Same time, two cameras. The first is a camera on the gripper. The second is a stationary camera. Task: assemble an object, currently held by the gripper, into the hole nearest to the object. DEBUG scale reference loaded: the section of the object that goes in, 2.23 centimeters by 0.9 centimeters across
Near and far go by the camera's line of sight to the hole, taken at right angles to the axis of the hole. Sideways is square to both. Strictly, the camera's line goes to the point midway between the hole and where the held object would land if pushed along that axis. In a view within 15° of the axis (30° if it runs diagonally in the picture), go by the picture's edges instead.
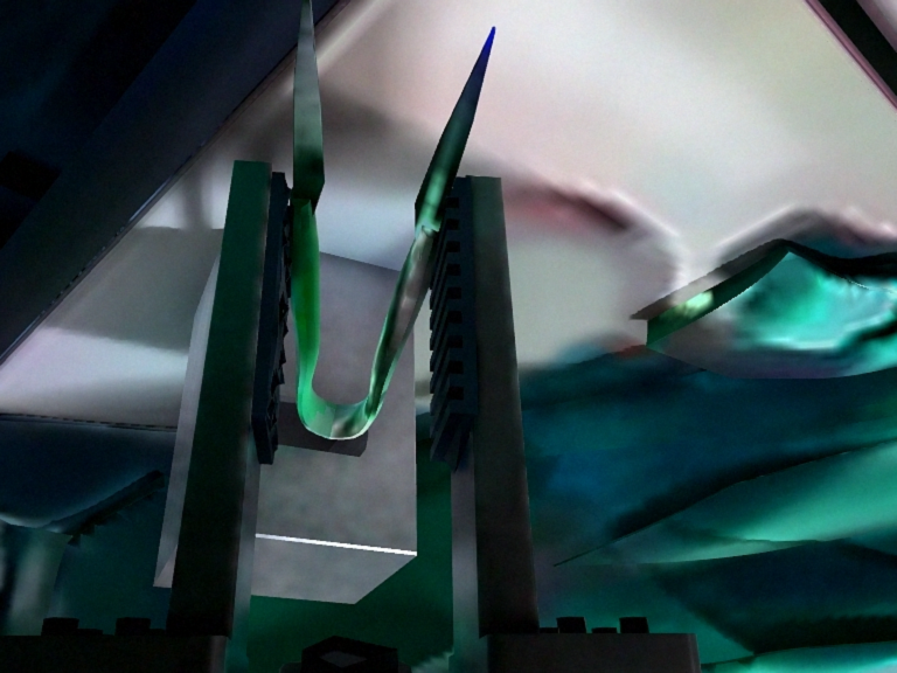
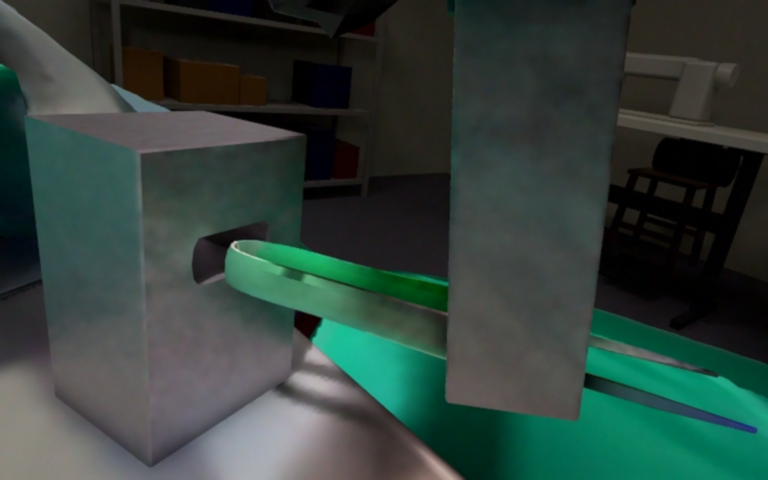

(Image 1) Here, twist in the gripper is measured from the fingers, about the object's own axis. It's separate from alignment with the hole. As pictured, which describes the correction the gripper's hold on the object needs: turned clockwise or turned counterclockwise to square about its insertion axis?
It needs to be turned counterclockwise.
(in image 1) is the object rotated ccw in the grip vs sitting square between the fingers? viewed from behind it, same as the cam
no
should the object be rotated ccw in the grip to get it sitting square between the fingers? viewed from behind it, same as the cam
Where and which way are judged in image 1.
yes
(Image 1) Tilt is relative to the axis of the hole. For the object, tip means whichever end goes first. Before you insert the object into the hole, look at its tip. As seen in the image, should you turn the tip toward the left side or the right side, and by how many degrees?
The left side, 13 degrees
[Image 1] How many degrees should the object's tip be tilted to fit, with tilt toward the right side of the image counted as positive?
-13°
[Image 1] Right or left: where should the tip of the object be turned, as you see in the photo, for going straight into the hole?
left
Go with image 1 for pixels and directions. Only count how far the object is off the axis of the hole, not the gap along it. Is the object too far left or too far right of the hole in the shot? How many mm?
Right, 3.2 mm
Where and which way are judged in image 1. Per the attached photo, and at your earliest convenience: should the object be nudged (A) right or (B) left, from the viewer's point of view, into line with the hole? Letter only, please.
B
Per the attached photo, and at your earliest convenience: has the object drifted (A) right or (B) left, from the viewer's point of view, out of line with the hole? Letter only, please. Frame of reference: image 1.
A
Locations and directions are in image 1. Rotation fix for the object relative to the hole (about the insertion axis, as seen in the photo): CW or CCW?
CCW
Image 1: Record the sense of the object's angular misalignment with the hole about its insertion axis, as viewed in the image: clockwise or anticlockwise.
clockwise
